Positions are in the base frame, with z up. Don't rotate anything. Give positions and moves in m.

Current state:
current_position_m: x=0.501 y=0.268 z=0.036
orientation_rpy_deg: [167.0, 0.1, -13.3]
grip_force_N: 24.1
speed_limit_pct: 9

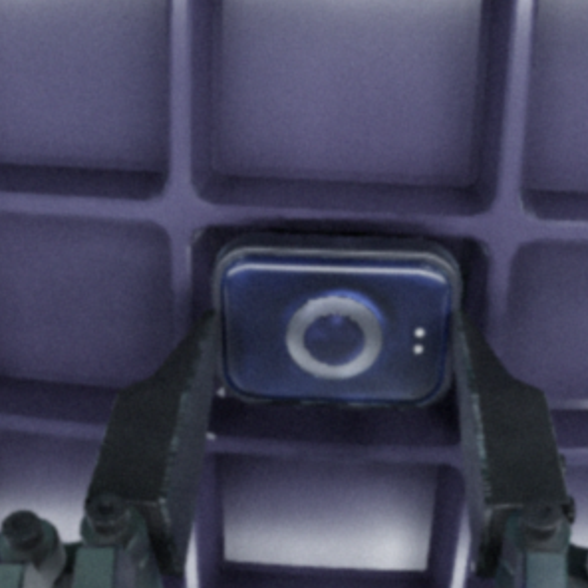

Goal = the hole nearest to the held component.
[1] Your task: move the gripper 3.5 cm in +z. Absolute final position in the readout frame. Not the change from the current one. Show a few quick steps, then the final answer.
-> Now at x=0.501 y=0.268 z=0.036
Move by x=0.000 y=0.000 z=0.035
x: 0.501 + 0.000 = 0.501
y: 0.268 + 0.000 = 0.268
z: 0.036 + 0.035 = 0.071
Answer: x=0.501 y=0.268 z=0.071

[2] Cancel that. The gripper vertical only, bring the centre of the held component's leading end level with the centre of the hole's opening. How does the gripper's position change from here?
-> x=0.000 y=0.000 z=-0.009
